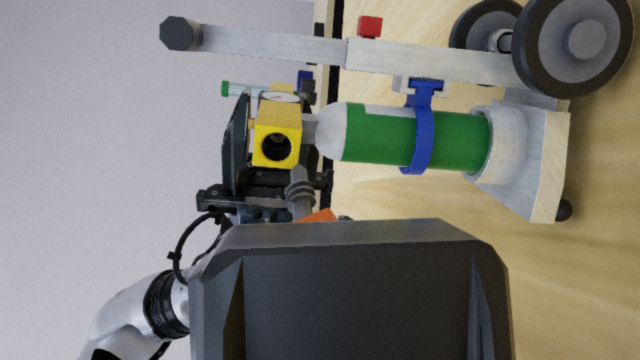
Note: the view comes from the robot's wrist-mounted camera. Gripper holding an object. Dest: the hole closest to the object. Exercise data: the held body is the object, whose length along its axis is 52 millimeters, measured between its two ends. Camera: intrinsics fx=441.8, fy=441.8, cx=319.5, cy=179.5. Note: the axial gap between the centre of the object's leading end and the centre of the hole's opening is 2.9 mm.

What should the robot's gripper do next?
Tilt the object's rear end 15° closer to the camera, pivoting on its leading end. Shift the object 9.2 mm left and 7.4 mm closer to the camera. Then push it straight in.
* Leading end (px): (298, 165)
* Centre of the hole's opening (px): (276, 147)
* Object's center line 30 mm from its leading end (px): (301, 214)
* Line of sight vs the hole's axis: 21°
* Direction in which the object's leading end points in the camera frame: [-0.08, -0.64, 0.76]
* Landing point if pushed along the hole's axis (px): (298, 163)
